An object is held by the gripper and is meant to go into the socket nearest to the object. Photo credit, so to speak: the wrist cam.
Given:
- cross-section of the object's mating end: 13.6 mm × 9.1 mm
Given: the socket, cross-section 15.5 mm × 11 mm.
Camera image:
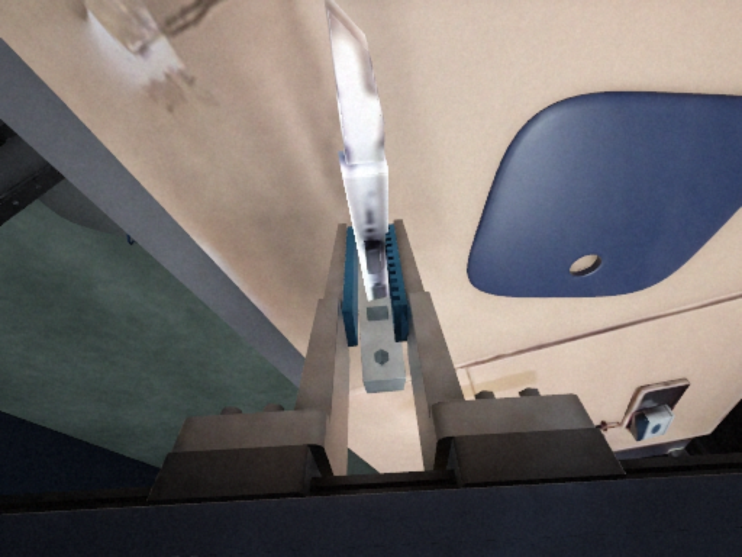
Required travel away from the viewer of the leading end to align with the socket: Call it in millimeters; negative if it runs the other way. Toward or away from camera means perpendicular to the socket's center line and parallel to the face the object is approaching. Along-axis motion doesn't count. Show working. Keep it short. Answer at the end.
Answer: Leading end at [377, 292], socket at [377, 313]
Gap along the axis ≈ 31.2 mm
Pushed straight in, it lands at [378, 312]
Its miss has a component of 0.9 px away from the viewer
Scale that way ≈ 1.28 px/mm
Offset = 0.9 / 1.28 = 0.7 mm
=> -0.7
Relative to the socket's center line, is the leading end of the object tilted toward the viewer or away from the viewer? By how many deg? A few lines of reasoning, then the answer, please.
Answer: If it were straight, the object would be seen about 27° from end-on
It's seen about 17° from end-on
Its tail end leans 27 - 17 = 10° toward the viewer, so its leading end points away from the viewer
=> Away, 10°
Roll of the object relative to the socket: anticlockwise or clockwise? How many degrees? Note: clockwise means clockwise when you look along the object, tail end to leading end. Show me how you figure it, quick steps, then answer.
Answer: Across its leading end, its midline runs from [366, 294] to [387, 290]
Matched to the socket, that would run from [366, 293] to [387, 292]
So it's rolled about 6° anticlockwise
=> Anticlockwise, 6°
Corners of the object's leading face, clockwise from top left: [365, 288], [385, 284], [388, 297], [368, 301]
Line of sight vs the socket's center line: 23°
